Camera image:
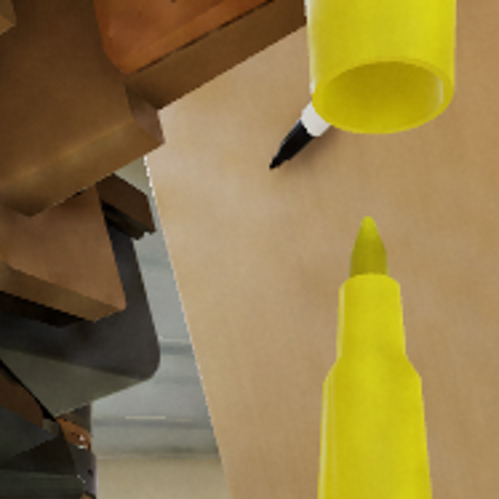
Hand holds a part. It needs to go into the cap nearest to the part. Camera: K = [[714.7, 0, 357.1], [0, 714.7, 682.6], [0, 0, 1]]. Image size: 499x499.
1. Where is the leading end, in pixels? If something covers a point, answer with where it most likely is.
[367, 220]

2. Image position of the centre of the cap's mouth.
[382, 98]

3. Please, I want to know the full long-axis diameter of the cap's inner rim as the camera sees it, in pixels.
124 px

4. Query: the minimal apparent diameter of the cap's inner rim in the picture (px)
68 px

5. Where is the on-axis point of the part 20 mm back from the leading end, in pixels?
[373, 454]

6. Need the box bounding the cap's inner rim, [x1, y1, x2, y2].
[320, 61, 444, 130]

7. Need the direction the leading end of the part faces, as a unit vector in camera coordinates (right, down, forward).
[-0.03, -1.00, -0.01]

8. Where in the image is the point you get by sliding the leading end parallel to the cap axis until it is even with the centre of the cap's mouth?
[362, 39]

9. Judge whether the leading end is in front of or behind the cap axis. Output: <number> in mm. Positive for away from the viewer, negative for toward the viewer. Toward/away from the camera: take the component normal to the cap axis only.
-9.0

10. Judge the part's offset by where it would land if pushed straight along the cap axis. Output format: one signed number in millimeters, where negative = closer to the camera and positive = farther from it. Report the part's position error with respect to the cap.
-9.0

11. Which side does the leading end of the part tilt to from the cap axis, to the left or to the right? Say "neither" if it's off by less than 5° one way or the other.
neither

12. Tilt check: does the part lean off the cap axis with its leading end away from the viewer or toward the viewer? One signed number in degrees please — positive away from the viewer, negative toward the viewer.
14

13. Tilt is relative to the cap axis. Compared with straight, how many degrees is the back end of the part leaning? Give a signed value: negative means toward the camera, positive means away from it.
-14°

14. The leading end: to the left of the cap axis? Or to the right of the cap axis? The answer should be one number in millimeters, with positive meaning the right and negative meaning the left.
-1.6

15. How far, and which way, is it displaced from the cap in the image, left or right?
1.6 mm left

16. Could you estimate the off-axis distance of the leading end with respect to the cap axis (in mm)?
9.2 mm

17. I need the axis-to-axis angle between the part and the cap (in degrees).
14°
